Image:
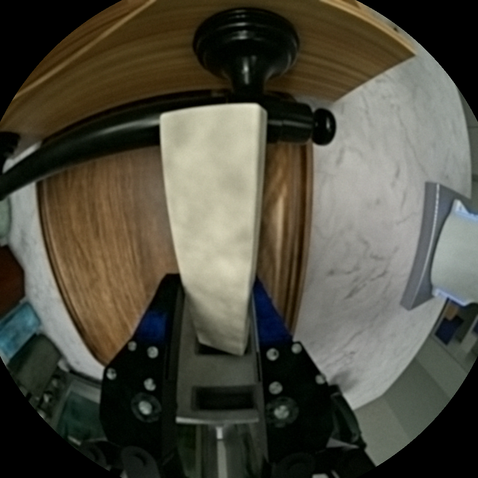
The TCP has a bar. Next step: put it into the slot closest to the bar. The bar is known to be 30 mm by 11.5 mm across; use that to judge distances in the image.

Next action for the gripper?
Swing the bar's back end 4° further from the camera, pivoting on its leading end. Roll it 22° anticlockwise, as seen from its back end. Then slide it straight in.
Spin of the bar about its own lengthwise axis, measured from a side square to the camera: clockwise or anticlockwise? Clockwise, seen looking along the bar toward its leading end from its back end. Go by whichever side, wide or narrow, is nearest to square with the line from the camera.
clockwise
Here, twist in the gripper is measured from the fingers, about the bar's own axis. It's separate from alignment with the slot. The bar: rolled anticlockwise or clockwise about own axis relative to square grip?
clockwise
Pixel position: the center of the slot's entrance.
(223, 345)
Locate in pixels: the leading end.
(223, 342)
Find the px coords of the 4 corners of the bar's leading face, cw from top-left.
(205, 329), (247, 342), (242, 356), (198, 342)
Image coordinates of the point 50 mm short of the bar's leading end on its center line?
(218, 295)
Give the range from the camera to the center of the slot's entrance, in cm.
13.0 cm
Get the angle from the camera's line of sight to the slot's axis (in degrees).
30°
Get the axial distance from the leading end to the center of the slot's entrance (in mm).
2.8 mm
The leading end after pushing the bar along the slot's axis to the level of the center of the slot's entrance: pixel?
(223, 344)
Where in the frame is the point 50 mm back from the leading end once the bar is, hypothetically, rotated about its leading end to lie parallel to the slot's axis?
(217, 289)
